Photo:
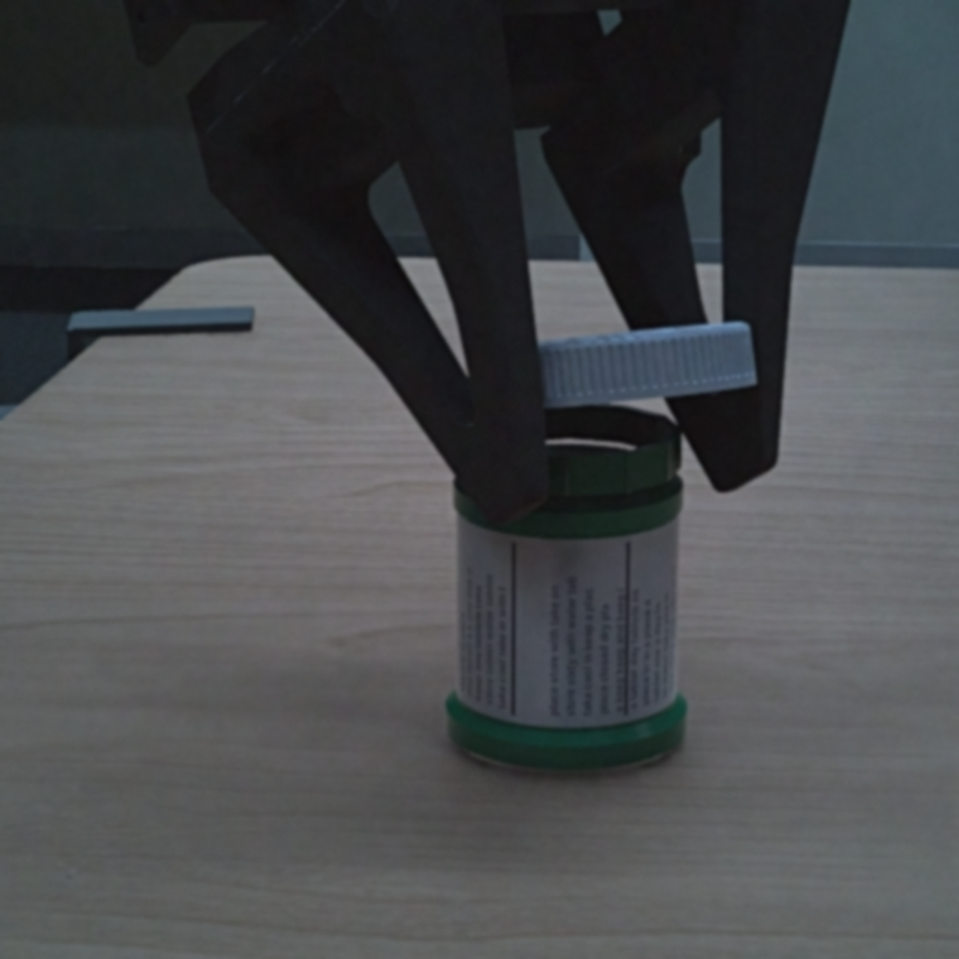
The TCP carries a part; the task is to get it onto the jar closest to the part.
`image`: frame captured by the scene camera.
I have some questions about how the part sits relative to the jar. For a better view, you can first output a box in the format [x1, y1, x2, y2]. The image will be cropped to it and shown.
[340, 50, 910, 620]
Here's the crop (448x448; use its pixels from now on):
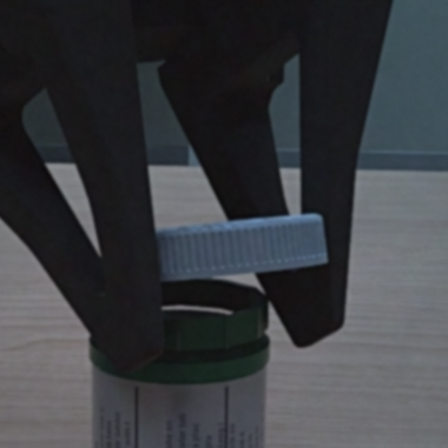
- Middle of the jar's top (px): [179, 296]
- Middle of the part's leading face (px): [221, 272]
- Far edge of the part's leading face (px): [222, 268]
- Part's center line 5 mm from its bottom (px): [219, 246]
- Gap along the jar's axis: 7.4 mm
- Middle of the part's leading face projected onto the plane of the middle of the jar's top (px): [221, 309]
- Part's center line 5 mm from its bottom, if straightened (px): [221, 246]

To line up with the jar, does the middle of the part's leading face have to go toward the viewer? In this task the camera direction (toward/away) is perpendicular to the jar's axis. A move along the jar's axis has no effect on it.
No

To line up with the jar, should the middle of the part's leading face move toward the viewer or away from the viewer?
Away

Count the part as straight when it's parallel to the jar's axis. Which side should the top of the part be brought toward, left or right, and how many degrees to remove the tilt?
Right, 6°

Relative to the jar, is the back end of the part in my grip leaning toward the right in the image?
No

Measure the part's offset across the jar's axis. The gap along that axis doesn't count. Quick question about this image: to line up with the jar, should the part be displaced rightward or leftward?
It should be displaced leftward.

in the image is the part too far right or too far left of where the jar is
too far right

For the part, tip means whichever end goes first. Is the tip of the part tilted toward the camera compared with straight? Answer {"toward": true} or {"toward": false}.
{"toward": true}
